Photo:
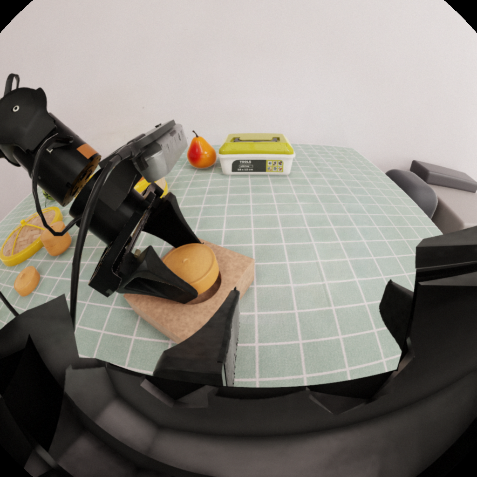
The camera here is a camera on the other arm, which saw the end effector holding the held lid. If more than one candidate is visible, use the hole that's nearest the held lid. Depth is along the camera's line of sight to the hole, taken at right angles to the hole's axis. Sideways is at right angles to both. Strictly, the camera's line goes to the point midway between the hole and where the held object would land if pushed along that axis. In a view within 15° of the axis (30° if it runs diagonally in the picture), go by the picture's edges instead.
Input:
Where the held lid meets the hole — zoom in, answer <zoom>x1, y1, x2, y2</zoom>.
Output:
<zoom>130, 240, 250, 360</zoom>
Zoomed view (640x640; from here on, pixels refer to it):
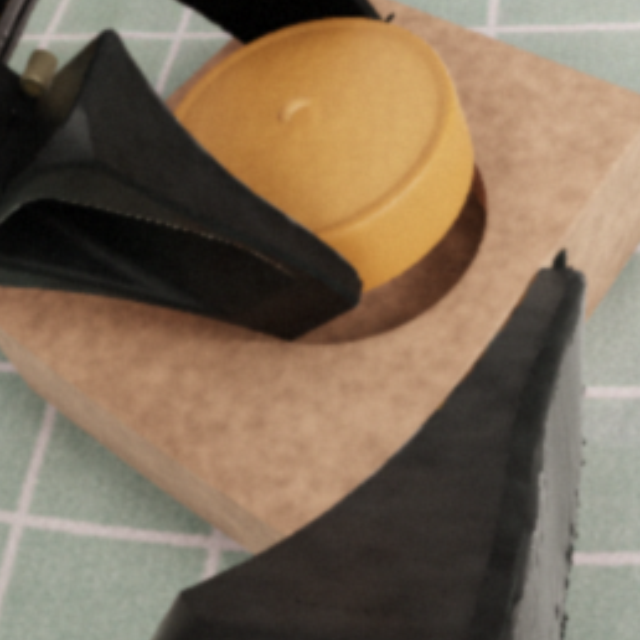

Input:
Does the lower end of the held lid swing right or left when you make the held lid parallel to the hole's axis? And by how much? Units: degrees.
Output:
6 degrees left

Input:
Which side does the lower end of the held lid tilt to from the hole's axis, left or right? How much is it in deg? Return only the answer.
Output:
6 degrees right

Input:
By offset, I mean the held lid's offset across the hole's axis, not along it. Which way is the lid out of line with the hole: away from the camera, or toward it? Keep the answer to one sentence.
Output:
It is out of line away from the camera.

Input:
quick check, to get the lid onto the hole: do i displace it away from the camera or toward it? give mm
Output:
toward the camera, 4.2 mm
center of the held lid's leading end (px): (328, 181)
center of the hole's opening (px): (336, 216)
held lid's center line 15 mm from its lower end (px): (304, 132)
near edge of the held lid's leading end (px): (363, 293)
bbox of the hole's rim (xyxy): [190, 106, 487, 345]
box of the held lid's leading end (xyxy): [190, 74, 473, 306]
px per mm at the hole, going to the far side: 3.7
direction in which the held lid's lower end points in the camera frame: [0.16, 0.75, 0.65]
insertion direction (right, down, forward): [0.04, 0.76, 0.65]
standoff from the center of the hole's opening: 6.3 mm
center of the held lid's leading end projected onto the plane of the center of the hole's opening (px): (334, 200)
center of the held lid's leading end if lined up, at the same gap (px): (330, 196)
